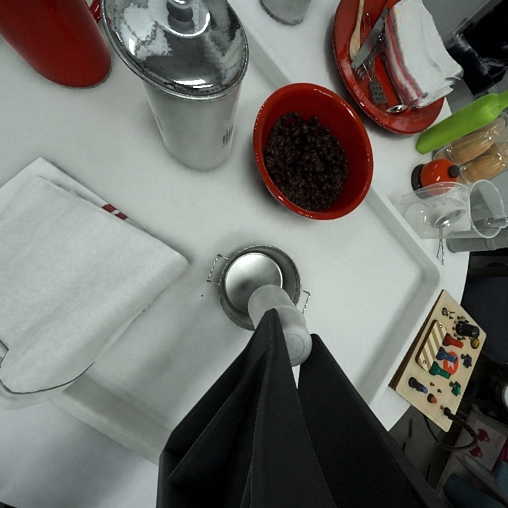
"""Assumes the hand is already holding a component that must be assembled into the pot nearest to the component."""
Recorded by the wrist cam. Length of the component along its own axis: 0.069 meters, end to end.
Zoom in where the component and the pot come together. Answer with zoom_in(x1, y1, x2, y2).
zoom_in(150, 230, 360, 440)
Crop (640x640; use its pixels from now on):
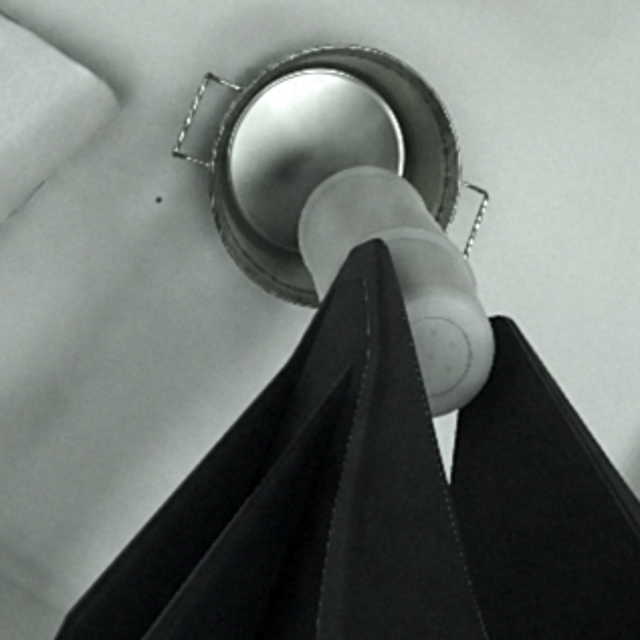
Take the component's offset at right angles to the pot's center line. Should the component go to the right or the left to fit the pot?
It should go to the left.
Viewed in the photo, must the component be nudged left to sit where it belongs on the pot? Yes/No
Yes
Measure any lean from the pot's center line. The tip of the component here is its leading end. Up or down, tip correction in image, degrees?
Down 5°
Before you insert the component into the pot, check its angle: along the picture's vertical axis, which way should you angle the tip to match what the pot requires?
Down
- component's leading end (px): (363, 230)
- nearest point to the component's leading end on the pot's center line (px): (358, 183)
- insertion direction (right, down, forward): [-0.25, 0.03, 0.97]
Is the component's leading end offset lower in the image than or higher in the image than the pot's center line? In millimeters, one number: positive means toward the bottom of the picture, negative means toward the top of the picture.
16.1
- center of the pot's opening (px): (344, 175)
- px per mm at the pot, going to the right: 2.5
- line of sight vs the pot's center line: 20°
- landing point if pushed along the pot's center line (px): (349, 218)
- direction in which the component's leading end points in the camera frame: [-0.10, -0.05, 0.99]
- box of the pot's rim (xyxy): [214, 48, 457, 305]
